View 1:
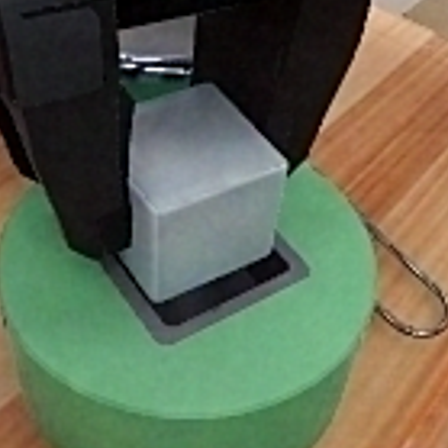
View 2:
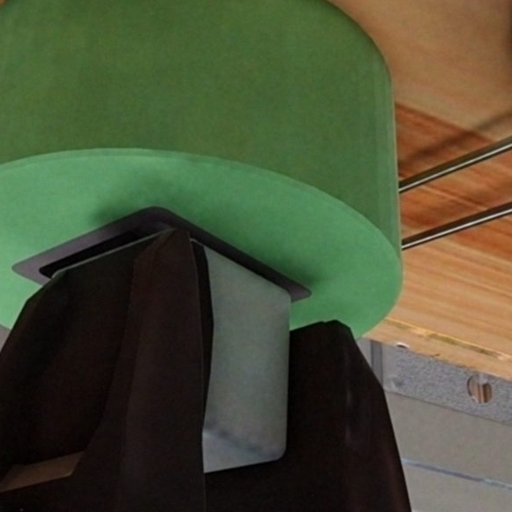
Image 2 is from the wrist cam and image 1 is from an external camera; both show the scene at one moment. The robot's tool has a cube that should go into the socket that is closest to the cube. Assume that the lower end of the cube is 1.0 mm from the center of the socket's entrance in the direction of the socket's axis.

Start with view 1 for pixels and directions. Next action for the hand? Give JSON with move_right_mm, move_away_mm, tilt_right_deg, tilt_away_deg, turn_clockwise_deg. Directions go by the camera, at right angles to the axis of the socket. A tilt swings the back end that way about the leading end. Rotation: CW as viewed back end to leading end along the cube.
{"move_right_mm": 2.5, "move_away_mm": -2.3, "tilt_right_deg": -1, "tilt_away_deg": 0, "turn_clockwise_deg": -1}
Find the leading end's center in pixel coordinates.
(180, 235)
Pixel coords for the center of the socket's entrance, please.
(194, 249)
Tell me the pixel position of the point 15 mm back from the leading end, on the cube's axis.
(184, 176)
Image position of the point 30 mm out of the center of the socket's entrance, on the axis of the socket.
(201, 120)
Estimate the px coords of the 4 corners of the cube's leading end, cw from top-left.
(86, 214), (203, 173), (274, 256), (153, 309)
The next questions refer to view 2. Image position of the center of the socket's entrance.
(159, 281)
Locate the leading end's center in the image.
(171, 279)
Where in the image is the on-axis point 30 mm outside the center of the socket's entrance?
(137, 498)
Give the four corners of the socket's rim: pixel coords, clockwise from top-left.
(32, 270), (157, 218), (288, 292), (161, 332)
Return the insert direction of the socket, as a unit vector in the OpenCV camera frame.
[0.10, -0.79, 0.61]
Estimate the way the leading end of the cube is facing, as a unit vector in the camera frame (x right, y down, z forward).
[0.09, -0.80, 0.59]
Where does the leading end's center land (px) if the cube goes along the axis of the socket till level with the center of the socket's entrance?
(171, 273)
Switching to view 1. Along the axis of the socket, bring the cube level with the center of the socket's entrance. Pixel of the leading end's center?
(180, 239)
